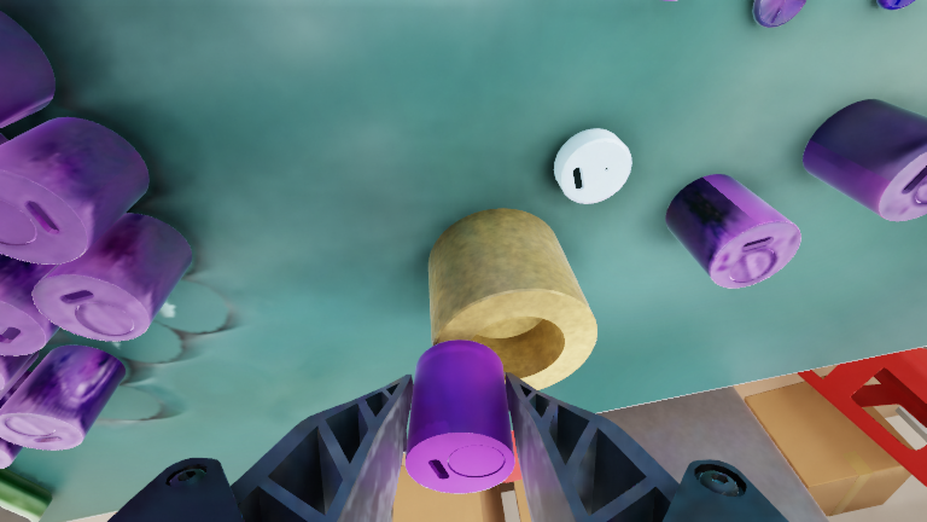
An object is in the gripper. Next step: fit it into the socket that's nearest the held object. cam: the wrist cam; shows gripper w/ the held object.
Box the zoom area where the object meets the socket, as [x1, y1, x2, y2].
[240, 162, 600, 522]
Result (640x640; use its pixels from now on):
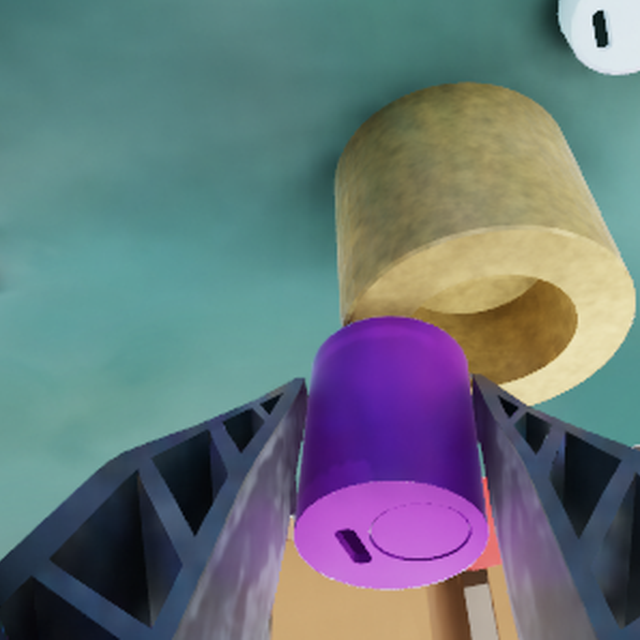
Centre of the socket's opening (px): (489,335)
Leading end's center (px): (389,371)
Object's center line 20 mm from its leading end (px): (390,474)
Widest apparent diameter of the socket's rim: 178 px
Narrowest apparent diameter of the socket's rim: 108 px
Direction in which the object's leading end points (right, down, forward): [-0.02, -0.55, 0.84]
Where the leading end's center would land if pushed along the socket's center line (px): (388,358)
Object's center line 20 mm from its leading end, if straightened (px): (401,482)

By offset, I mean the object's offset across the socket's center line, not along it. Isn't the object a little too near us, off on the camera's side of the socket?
No

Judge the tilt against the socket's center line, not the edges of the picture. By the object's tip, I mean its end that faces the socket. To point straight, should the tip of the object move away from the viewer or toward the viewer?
toward

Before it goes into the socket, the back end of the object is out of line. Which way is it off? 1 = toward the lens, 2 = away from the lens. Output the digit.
1

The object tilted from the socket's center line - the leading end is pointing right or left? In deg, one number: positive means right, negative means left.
4

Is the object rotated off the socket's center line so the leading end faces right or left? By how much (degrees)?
4 degrees right
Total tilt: 8 degrees
